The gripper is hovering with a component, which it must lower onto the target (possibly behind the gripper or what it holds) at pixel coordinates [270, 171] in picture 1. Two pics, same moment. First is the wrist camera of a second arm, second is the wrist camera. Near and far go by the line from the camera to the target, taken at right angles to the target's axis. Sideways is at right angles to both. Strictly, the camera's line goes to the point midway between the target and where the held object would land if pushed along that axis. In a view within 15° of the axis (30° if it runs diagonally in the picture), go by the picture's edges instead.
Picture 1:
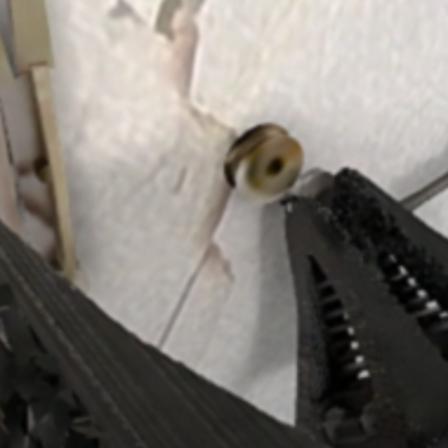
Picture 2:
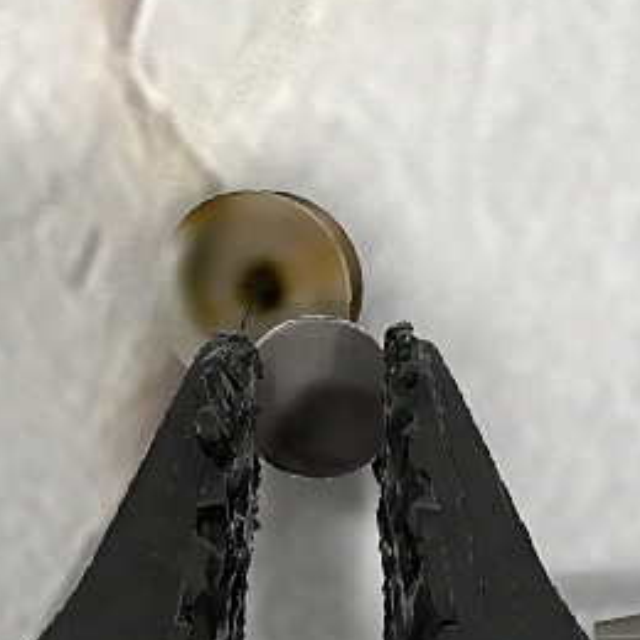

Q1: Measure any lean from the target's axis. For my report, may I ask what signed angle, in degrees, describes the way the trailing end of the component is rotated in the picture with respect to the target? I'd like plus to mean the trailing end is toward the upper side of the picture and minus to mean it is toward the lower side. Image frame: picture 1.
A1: +12°

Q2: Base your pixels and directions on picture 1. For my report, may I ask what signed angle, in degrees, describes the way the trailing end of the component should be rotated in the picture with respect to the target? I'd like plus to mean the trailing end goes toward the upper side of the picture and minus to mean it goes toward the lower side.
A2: -12°

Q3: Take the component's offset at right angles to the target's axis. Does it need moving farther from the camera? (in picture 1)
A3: No.

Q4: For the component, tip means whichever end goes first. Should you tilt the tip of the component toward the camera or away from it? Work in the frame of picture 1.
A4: away

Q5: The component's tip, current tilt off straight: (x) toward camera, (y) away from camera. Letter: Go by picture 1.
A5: x
